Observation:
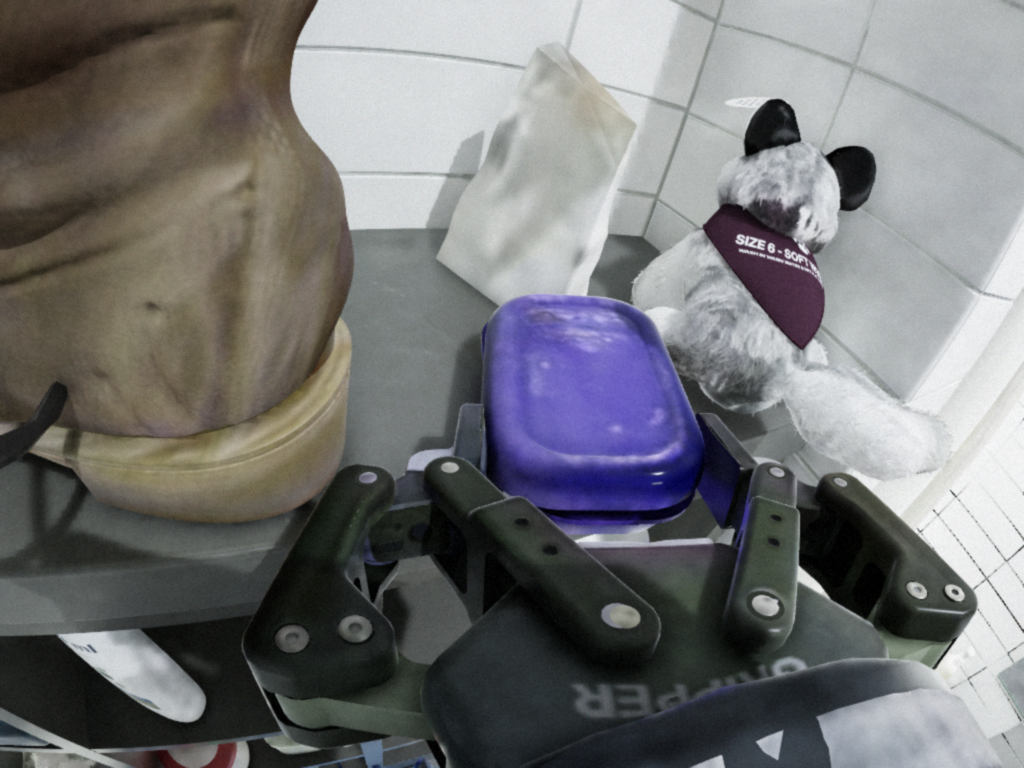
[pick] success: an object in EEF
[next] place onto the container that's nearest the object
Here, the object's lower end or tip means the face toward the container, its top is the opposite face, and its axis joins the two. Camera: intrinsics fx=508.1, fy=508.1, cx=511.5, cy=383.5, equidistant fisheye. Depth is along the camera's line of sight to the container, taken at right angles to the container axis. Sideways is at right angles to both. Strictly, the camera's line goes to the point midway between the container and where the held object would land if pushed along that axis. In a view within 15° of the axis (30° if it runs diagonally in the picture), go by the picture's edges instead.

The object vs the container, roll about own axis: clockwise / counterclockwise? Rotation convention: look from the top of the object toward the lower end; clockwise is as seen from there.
clockwise
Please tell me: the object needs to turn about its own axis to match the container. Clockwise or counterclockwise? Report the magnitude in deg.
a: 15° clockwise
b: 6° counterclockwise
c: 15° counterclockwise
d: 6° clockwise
b
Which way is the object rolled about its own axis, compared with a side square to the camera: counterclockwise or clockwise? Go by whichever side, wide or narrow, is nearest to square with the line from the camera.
counterclockwise
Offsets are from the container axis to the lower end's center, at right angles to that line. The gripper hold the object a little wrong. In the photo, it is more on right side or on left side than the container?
Left side
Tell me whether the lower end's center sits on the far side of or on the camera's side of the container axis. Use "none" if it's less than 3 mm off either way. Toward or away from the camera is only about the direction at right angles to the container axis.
camera's side
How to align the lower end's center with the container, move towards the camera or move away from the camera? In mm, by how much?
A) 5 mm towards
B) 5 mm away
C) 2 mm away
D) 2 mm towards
B
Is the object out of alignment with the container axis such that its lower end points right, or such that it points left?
right
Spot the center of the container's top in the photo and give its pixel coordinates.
(582, 397)
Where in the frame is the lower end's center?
(583, 387)
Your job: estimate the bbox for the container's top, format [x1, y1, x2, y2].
[482, 312, 695, 519]
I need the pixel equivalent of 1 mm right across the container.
2.7
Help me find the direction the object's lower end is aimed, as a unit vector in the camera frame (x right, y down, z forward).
[-0.06, 0.78, 0.62]
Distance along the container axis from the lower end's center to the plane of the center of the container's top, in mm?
8 mm
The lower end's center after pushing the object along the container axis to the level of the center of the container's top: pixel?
(577, 403)
